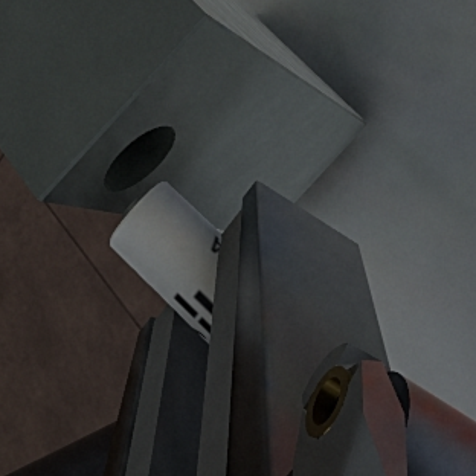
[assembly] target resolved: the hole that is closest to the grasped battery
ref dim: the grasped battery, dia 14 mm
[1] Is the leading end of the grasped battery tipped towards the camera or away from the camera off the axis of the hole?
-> towards
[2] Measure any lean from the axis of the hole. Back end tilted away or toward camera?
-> away
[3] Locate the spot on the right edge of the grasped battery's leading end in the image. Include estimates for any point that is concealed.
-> (158, 176)
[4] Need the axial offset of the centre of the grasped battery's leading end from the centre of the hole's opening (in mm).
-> 3.6 mm
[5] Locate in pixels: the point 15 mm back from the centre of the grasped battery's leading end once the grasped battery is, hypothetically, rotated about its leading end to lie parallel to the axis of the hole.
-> (185, 274)
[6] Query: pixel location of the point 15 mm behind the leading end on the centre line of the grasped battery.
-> (196, 269)
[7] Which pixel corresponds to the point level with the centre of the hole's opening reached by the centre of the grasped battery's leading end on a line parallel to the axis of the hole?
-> (119, 191)
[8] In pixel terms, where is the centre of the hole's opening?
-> (140, 159)
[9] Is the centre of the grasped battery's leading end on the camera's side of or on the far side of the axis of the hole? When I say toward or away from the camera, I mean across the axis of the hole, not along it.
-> far side
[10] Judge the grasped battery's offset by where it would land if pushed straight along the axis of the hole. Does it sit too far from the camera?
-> Yes.
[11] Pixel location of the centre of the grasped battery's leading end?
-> (131, 206)
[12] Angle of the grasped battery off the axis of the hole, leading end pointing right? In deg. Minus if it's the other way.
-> -7
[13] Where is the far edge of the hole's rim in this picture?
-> (150, 173)
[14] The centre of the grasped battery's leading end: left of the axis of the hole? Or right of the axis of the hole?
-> left
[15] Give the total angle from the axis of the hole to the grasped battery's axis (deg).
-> 16 degrees
